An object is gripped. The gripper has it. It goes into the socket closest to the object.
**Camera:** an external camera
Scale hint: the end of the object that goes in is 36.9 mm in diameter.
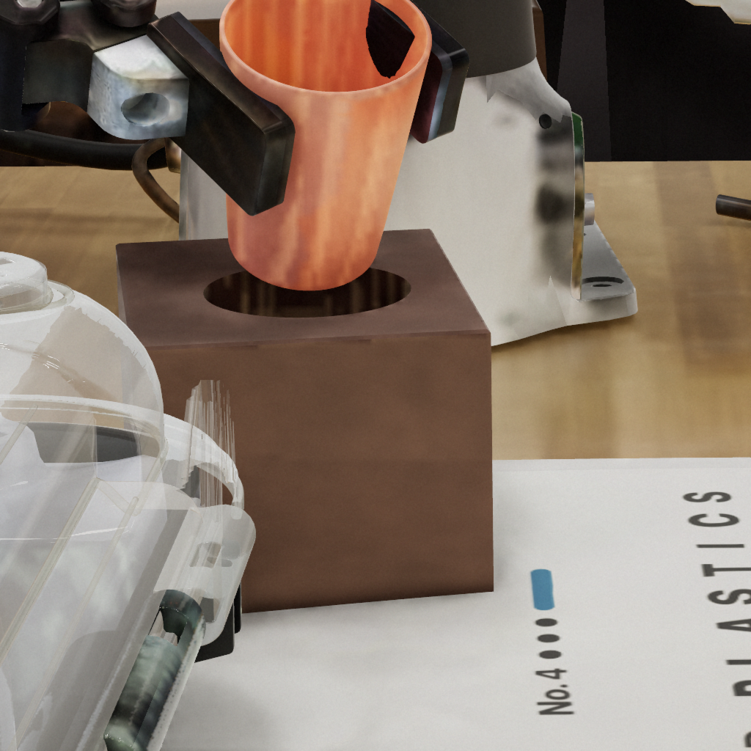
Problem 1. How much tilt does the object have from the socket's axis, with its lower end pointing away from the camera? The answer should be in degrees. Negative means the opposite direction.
25
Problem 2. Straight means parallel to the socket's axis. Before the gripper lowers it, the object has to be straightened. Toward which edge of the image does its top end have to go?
Left
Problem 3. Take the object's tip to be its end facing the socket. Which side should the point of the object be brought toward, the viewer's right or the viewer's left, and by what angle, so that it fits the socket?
The viewer's right, 6°
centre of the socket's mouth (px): [307, 289]
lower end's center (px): [302, 246]
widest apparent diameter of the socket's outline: 208 px
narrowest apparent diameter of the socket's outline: 53 px
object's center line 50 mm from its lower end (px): [324, 39]
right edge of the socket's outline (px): [413, 286]
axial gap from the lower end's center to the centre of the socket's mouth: 8.9 mm
